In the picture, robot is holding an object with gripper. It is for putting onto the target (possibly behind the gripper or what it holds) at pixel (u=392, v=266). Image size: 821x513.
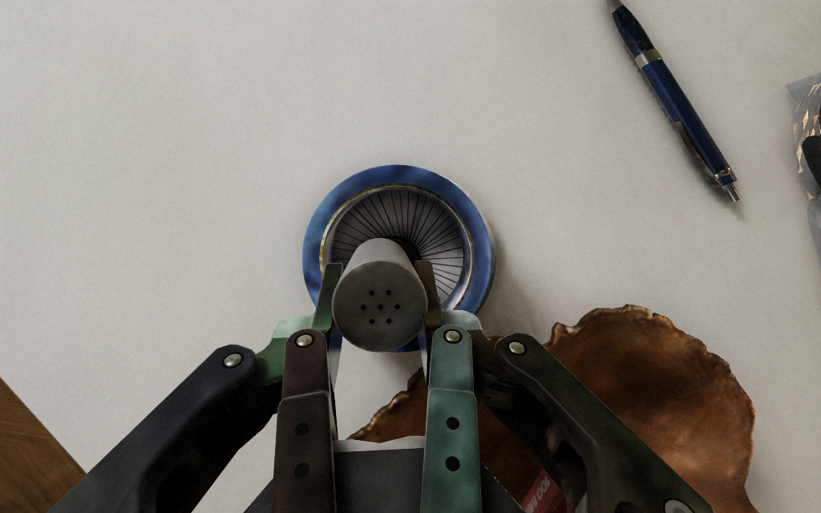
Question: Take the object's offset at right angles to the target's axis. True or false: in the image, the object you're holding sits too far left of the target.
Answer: True

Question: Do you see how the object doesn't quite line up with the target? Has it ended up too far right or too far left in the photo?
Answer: It's ended up too far left.

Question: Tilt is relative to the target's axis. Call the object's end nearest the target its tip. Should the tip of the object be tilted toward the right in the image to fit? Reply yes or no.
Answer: yes

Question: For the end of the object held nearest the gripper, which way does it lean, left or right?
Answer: right

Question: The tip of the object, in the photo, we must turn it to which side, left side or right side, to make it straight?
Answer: right

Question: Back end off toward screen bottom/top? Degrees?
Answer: Toward screen bottom, 2.0°

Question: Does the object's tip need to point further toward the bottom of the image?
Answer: Yes
